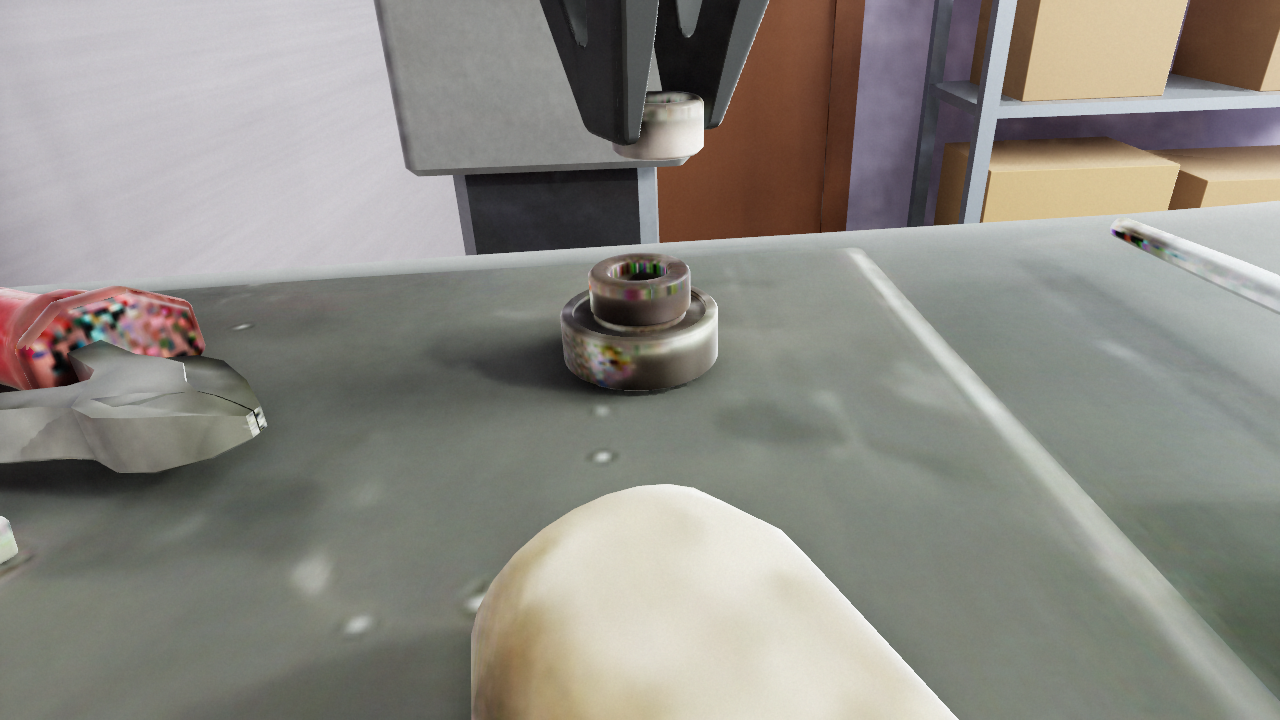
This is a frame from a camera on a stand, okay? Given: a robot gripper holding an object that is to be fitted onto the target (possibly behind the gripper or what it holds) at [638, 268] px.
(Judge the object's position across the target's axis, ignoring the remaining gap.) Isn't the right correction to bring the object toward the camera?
Yes

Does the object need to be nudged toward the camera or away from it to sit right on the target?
Toward it

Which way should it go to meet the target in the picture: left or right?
Left

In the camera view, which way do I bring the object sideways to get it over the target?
To the left

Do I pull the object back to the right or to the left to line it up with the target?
left
